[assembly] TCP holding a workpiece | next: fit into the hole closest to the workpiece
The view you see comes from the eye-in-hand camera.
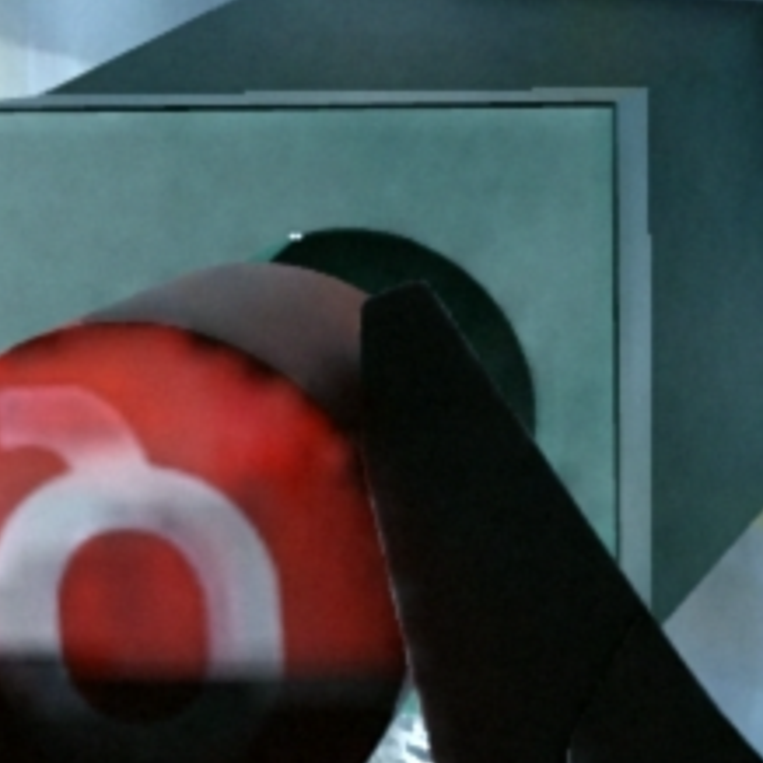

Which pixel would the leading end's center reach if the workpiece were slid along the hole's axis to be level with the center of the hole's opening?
[419, 359]
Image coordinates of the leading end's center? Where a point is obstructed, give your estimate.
[262, 488]
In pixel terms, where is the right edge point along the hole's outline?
[536, 420]
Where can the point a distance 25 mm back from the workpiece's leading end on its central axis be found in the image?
[150, 584]
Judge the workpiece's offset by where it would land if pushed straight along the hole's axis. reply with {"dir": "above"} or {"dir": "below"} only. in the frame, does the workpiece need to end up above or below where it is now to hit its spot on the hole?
{"dir": "below"}
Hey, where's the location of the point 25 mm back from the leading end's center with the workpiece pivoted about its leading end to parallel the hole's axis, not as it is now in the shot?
[147, 582]
